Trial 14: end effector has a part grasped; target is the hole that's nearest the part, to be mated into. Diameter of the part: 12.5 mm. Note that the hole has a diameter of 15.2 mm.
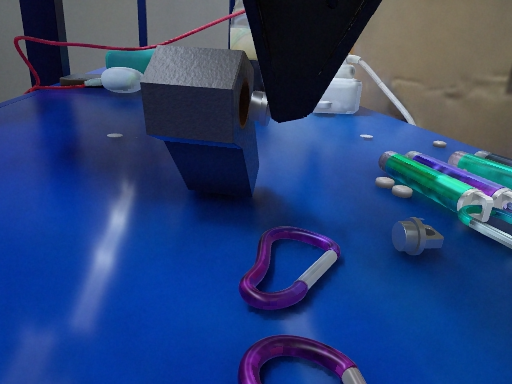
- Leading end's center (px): (251, 105)
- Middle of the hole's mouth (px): (244, 103)
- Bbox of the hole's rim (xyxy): [239, 80, 249, 125]
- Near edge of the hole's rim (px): (239, 103)
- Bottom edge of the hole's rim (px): (242, 125)
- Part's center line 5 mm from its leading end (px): (266, 107)
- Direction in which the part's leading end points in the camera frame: [-0.97, -0.20, 0.14]
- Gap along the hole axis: 0.0030 m
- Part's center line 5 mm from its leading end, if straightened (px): (266, 106)
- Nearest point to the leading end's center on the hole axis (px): (252, 104)
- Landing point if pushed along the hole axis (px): (243, 104)
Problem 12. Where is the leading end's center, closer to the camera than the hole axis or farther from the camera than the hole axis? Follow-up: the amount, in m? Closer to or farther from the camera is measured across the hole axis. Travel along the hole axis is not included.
Closer, 0.0016 m
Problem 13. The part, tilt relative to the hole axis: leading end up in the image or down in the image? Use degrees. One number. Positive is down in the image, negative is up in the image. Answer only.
-5
